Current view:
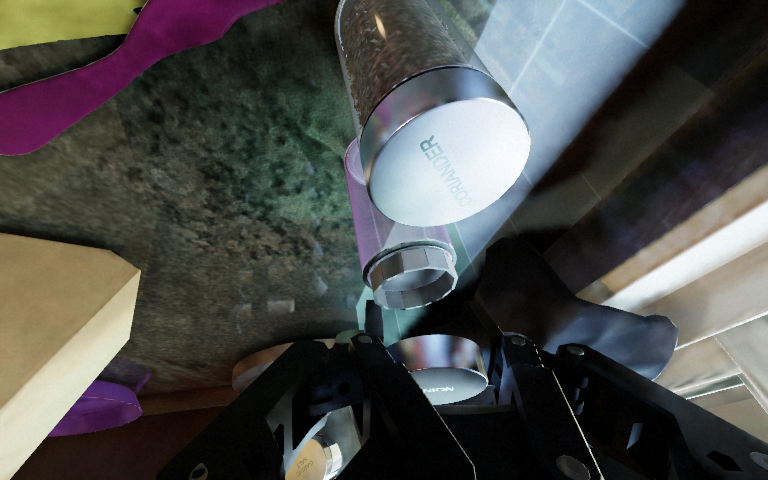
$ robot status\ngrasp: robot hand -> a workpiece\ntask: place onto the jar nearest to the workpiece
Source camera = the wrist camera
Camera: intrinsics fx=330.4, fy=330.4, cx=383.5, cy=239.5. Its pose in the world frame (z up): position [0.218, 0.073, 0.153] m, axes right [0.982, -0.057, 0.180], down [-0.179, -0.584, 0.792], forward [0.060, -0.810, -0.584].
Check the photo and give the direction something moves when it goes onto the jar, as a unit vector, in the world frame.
[0.00, 0.00, -1.00]

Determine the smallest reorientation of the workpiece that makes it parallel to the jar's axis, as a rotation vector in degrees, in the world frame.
[7, 8, 0]

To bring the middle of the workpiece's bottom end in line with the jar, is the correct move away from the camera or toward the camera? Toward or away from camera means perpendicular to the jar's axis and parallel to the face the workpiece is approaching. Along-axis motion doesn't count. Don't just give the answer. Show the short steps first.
Leading end at (429, 358), jar at (415, 290)
Gap along the axis ≈ 25.0 mm
Pushed straight on, it lands at (415, 304)
Its miss has a component of 13.6 px away from the camera
Scale that way ≈ 0.95 px/mm
Offset = 13.6 / 0.95 = 14.3 mm
=> toward

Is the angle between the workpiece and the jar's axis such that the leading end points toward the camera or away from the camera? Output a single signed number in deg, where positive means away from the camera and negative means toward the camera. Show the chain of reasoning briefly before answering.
If it were straight, the workpiece would be seen about 75° from end-on
It's seen about 68° from end-on
Its tail end leans 75 - 68 = 7° toward the camera, so its leading end points away from the camera
=> +7

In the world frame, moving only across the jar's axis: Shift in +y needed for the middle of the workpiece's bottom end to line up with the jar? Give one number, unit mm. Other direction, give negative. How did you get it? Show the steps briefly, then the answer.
Move right ≈ 1.6 mm, along [0.99, 0.13, 0.00]
Move away from the camera ≈ -14.3 mm, along [0.13, -0.99, 0.00]
y: 1.6 × 0.13 + -14.3 × -0.99 = 14.4 mm
=> +14.4

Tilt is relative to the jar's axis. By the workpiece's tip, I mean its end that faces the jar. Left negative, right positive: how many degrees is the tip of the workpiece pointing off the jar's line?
7°

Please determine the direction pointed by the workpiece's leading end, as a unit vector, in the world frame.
[0.14, -0.12, -0.98]

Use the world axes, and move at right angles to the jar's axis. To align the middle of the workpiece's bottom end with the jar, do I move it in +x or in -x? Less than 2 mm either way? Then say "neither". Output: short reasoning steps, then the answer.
Move right ≈ 1.6 mm, along [0.99, 0.13, 0.00]
Move away from the camera ≈ -14.3 mm, along [0.13, -0.99, 0.00]
x: 1.6 × 0.99 + -14.3 × 0.13 = -0.3 mm
=> neither
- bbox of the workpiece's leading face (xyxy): [378, 334, 481, 377]
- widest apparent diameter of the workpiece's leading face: 103 px
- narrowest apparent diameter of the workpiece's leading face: 42 px
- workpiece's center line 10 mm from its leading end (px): (432, 382)
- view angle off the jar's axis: 64°
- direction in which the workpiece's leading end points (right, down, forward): [-0.03, -0.74, 0.68]
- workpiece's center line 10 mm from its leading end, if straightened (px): (435, 382)
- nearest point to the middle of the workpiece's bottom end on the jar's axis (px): (430, 347)
